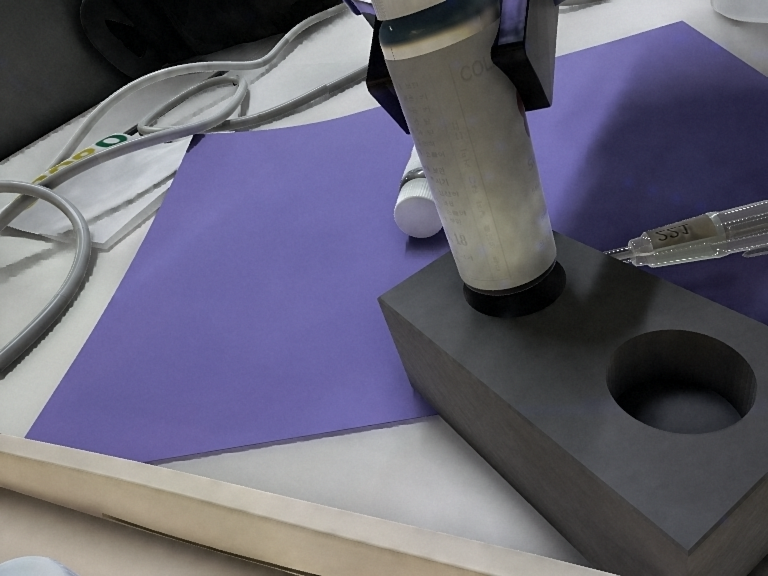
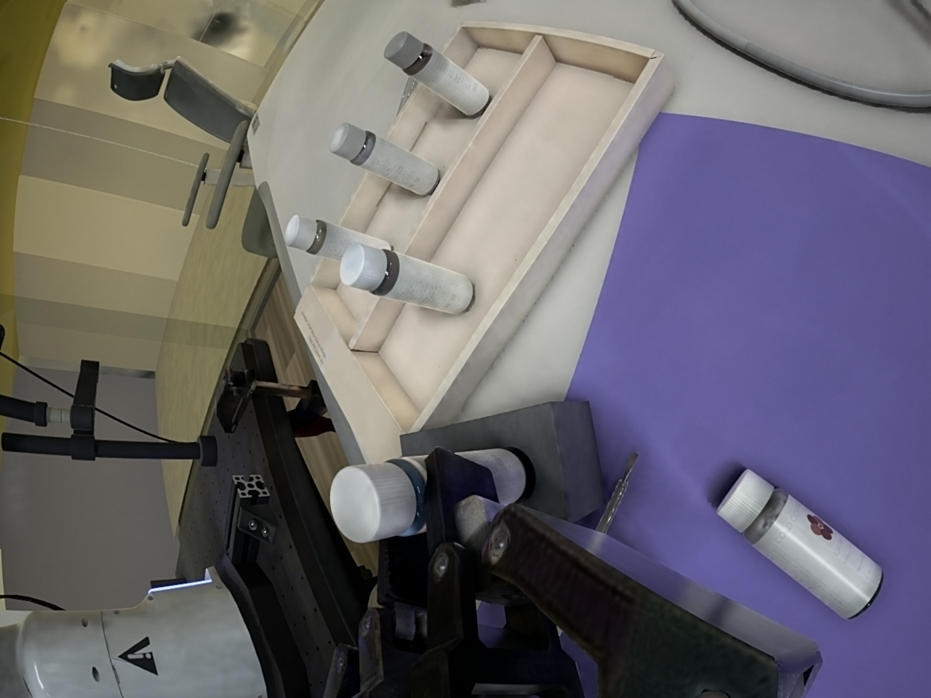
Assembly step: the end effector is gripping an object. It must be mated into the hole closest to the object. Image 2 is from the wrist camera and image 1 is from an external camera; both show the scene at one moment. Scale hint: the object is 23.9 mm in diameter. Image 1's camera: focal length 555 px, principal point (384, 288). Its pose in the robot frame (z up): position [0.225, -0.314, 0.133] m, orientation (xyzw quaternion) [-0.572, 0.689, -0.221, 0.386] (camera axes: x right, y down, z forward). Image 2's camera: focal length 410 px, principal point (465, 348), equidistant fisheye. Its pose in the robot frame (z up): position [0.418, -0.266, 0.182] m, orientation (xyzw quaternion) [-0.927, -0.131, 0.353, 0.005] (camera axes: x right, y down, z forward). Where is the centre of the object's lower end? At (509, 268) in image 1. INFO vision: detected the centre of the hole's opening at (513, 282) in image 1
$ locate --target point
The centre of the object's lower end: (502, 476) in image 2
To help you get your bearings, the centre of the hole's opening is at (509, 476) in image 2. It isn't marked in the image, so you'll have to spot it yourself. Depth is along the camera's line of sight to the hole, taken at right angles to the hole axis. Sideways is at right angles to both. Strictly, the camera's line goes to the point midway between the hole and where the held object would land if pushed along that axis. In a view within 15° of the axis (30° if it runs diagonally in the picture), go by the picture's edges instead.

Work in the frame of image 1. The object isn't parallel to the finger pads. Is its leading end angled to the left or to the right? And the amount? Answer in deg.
1.5 deg right
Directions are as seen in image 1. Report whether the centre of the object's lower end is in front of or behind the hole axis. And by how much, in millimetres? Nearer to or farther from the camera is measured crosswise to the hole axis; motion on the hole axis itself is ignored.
0.4 mm in front
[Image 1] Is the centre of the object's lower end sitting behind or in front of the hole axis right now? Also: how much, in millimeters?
0.4 mm in front
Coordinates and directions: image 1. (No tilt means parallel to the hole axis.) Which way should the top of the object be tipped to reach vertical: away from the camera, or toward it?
toward
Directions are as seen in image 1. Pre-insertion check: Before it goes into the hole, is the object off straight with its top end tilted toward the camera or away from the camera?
Its top end is tilted 4.1° away from the camera.
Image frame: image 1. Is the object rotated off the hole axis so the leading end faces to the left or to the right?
Right
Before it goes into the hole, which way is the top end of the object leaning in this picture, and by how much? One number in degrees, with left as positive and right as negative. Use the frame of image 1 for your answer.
4.4°
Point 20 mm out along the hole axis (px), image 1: (501, 217)
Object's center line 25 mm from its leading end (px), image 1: (483, 180)
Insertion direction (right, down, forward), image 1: [0.28, 0.75, 0.60]
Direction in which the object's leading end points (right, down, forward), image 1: [0.35, 0.77, 0.53]
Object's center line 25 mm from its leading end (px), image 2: (467, 484)
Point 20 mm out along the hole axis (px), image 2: (479, 483)
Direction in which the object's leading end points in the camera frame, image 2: [0.57, 0.15, 0.80]
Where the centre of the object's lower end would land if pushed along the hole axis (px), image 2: (508, 475)
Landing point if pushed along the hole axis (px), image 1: (511, 283)
